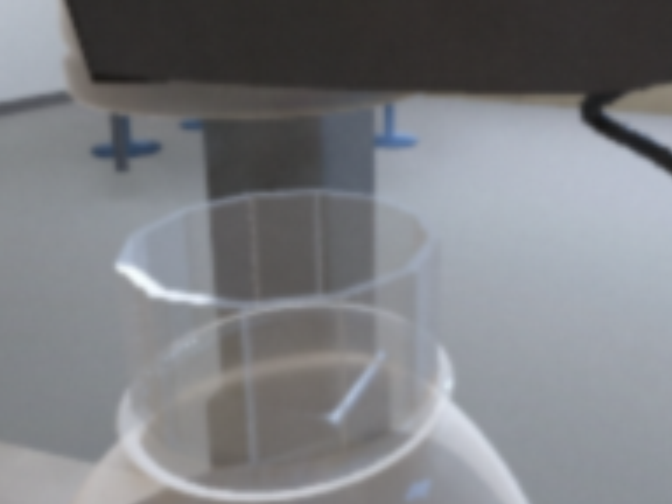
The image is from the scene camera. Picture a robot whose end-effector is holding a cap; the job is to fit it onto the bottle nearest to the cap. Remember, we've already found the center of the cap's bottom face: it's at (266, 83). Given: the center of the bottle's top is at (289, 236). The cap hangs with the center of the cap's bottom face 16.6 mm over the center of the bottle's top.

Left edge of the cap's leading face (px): (73, 89)
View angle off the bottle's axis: 69°
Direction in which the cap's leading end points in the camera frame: [-0.02, 0.96, 0.27]
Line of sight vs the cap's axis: 81°
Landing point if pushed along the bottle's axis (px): (273, 213)
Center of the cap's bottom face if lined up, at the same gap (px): (282, 94)
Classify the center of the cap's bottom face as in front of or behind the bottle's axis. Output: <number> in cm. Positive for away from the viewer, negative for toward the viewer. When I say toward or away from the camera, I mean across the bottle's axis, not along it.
+0.8
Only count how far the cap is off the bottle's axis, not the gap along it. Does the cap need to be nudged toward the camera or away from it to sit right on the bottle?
Toward it
